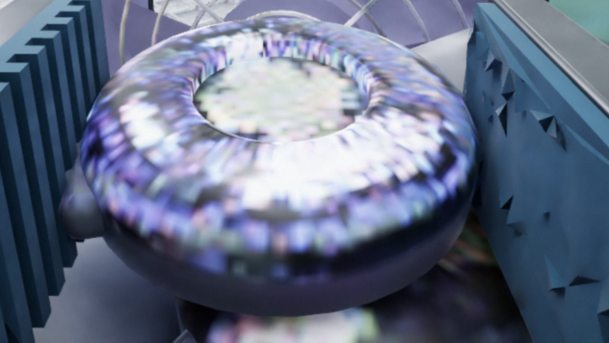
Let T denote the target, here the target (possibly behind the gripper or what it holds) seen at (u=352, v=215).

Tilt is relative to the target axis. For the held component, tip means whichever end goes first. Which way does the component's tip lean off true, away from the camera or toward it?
Away

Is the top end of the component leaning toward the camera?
Yes

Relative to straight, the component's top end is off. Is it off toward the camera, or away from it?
toward

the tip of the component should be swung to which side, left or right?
right

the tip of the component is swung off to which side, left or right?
left

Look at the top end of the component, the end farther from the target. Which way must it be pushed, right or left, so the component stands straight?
Left

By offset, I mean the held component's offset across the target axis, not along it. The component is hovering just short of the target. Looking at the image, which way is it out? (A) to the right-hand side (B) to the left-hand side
B

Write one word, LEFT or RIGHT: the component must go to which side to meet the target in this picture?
RIGHT

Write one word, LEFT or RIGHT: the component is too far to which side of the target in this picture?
LEFT

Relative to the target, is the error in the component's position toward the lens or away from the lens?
Away from the lens
